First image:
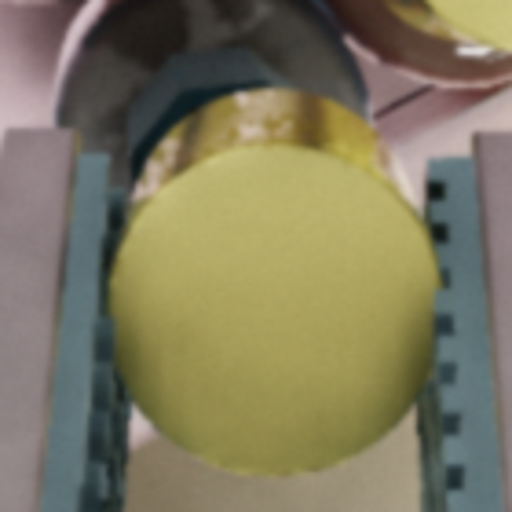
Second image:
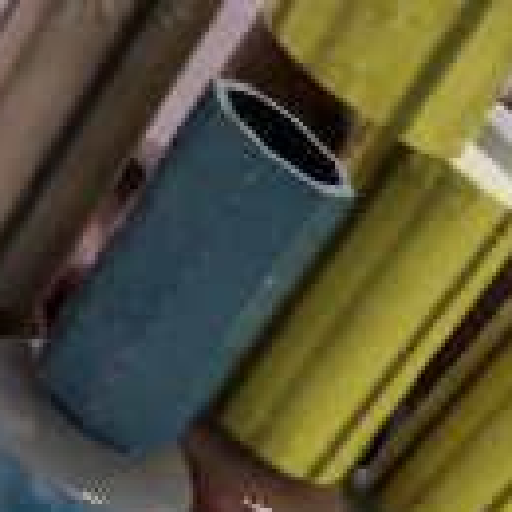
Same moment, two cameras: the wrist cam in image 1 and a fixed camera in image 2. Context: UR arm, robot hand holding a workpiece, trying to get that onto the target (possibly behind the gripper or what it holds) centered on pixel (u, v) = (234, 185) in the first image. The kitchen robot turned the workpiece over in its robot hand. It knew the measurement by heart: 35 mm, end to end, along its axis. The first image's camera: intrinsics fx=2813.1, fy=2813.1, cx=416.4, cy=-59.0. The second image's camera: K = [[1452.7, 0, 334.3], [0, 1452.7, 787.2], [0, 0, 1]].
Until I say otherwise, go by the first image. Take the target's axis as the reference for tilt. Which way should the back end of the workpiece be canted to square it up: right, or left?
It should be canted right.
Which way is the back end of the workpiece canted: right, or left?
It's canted left.
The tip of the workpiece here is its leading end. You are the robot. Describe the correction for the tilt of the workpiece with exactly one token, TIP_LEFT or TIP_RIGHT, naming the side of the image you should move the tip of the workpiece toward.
TIP_LEFT
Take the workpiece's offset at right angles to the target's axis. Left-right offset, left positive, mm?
-2.4 mm
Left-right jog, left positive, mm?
2.4 mm
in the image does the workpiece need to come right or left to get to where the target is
left
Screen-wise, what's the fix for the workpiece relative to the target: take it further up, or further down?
Take it further up on the screen.
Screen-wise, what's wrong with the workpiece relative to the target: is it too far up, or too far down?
It's too far down on the screen.
